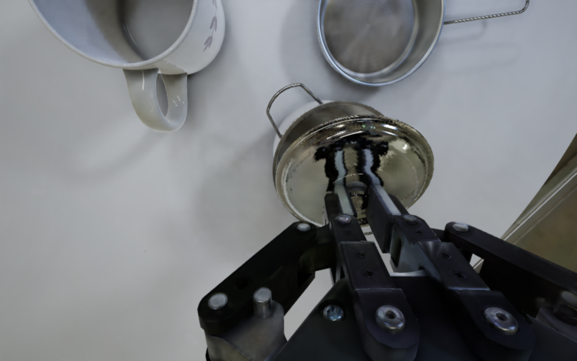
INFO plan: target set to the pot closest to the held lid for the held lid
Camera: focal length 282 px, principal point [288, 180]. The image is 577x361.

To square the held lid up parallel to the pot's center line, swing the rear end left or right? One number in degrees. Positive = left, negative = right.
-5

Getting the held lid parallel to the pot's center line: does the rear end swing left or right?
Right

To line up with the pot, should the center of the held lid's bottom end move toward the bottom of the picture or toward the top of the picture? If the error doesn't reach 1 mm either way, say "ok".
ok

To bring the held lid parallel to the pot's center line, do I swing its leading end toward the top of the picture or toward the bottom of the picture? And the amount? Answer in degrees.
Down, 26°

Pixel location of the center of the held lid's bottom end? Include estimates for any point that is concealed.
[352, 182]

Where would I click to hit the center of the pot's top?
[339, 170]

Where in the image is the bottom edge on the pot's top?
[335, 230]

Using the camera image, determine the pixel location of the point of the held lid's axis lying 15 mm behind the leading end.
[355, 200]

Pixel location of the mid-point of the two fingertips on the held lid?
[354, 200]

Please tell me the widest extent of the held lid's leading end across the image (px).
160 px

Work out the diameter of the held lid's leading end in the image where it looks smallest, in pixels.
111 px

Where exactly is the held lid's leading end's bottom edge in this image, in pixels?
[342, 228]

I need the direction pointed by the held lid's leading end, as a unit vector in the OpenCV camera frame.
[0.01, -0.69, 0.72]

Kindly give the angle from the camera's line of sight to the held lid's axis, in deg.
46°

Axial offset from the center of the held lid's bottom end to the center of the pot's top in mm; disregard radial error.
26.7 mm

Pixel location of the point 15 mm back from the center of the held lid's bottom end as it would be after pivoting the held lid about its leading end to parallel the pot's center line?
[359, 190]

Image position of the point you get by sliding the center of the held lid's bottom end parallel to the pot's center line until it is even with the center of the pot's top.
[340, 170]
